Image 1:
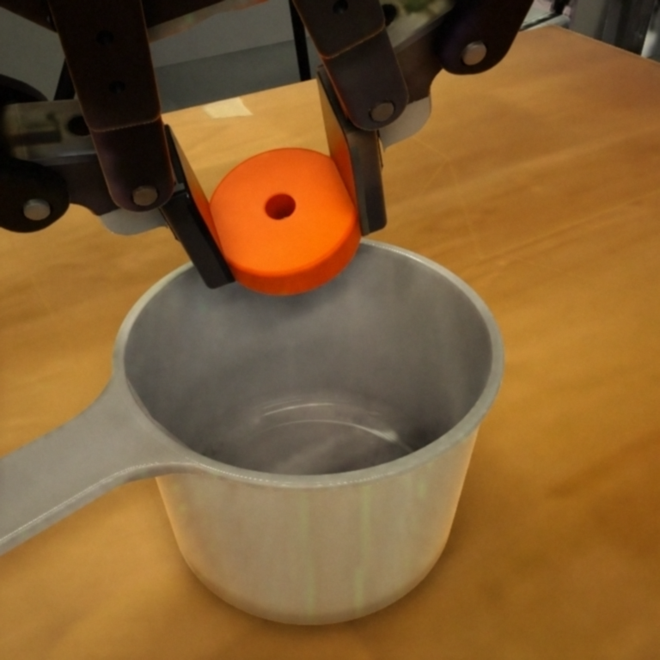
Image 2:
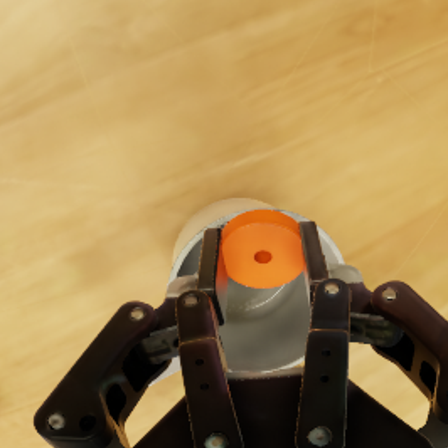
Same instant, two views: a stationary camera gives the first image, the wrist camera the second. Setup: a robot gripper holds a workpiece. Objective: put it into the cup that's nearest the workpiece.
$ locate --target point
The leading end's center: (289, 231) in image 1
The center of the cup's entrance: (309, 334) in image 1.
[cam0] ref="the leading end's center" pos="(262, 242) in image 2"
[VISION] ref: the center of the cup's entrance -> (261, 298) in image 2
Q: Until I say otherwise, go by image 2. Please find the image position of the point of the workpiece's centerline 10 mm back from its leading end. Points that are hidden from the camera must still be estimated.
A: (263, 258)

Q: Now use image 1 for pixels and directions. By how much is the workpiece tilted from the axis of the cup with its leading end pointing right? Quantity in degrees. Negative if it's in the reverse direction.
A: 9

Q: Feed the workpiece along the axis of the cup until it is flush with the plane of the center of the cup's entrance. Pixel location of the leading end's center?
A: (290, 261)

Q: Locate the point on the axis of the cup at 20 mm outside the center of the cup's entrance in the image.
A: (307, 259)

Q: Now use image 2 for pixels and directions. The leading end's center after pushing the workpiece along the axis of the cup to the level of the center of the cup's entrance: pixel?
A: (258, 237)

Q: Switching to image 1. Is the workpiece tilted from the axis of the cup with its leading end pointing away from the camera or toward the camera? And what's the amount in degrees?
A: Away, 25°

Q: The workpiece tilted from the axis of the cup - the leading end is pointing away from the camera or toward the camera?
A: Away

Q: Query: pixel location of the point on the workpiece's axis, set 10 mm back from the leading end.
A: (281, 207)

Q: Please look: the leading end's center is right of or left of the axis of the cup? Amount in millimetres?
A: Left, 4 mm

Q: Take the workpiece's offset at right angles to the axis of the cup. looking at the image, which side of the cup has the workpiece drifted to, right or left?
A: left

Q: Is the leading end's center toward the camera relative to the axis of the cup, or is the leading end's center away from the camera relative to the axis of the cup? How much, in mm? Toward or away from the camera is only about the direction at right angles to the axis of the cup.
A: Away, 30 mm

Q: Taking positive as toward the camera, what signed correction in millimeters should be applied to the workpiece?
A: +30 mm
